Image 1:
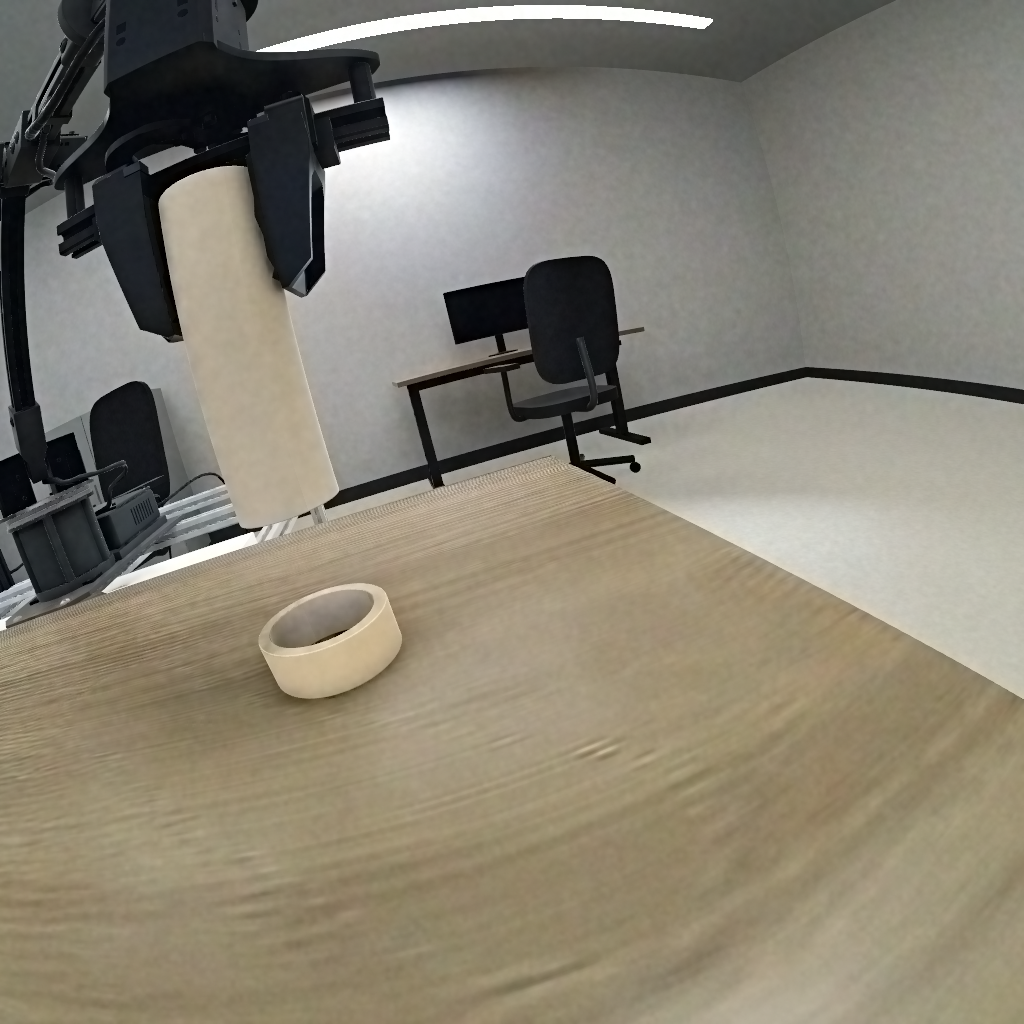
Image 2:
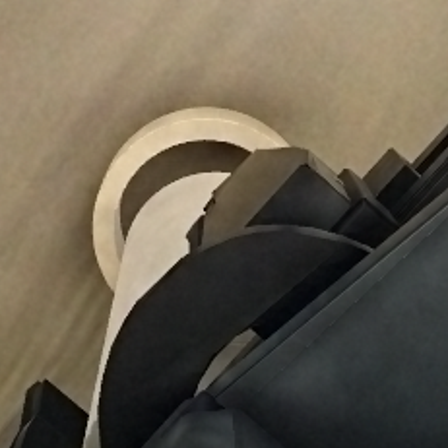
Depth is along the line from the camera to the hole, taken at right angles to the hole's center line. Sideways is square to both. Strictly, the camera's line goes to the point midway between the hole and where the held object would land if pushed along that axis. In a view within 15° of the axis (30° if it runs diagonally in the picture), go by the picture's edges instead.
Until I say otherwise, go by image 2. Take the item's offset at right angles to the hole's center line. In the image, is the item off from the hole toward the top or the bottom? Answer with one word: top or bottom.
top
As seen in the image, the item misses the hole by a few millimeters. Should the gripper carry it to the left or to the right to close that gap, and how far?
To the left, 2 mm
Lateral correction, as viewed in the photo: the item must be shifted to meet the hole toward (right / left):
Left
